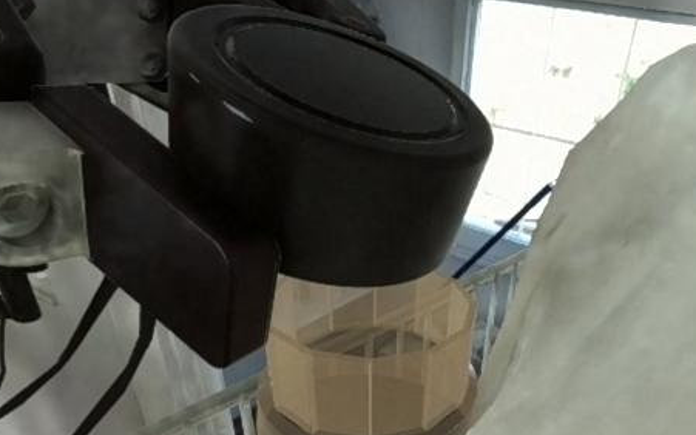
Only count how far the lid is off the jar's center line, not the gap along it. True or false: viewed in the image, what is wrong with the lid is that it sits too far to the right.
False

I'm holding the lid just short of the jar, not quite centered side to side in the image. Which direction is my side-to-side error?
Leftward.

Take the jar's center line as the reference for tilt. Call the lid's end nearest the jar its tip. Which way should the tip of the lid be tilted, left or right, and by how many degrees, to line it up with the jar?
Right, 13 degrees

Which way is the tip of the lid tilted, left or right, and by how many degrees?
Left, 13 degrees

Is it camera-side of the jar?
No.

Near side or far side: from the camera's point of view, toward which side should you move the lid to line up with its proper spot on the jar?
Near side

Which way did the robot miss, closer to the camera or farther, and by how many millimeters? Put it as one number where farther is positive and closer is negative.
+3.5 mm

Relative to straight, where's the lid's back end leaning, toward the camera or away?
It's leaning toward the camera.

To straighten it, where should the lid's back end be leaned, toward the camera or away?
It should be leaned away from the camera.
